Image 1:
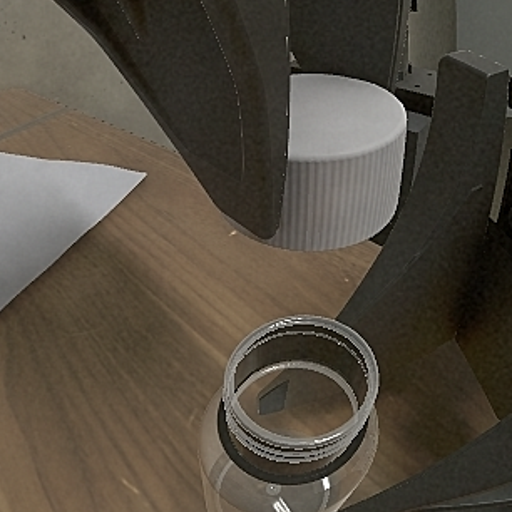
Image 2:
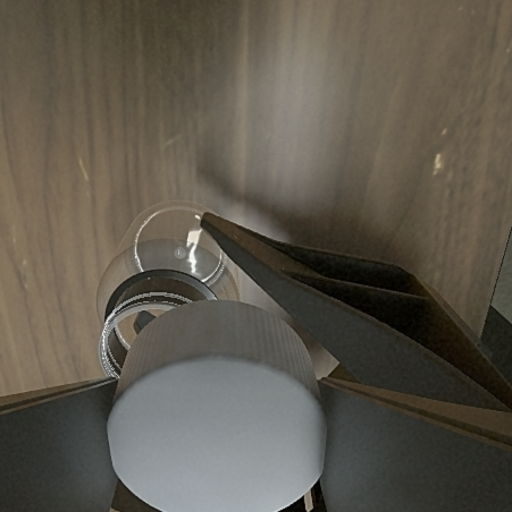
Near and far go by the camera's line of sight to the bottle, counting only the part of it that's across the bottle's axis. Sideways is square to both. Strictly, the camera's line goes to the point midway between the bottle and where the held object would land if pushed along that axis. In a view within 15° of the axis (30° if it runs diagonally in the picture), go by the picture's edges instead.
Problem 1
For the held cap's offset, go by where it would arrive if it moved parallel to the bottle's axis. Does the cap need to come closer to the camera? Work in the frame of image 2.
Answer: No.

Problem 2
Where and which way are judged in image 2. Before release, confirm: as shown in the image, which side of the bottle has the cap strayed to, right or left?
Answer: Right

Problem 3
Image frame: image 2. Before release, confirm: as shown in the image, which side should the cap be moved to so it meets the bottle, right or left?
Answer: Left
